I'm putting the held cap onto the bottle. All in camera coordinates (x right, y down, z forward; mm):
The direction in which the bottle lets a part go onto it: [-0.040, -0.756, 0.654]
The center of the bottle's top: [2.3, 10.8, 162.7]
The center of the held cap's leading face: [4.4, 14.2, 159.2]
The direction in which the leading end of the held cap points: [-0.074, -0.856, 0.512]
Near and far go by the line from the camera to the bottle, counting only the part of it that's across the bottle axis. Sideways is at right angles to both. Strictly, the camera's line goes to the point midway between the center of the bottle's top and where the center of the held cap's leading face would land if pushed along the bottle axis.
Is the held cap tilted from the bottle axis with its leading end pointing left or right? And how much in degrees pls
left, 1 deg
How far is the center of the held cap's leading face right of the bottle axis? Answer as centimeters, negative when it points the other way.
0.19
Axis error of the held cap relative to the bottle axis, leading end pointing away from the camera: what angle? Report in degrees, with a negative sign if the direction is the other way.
-10
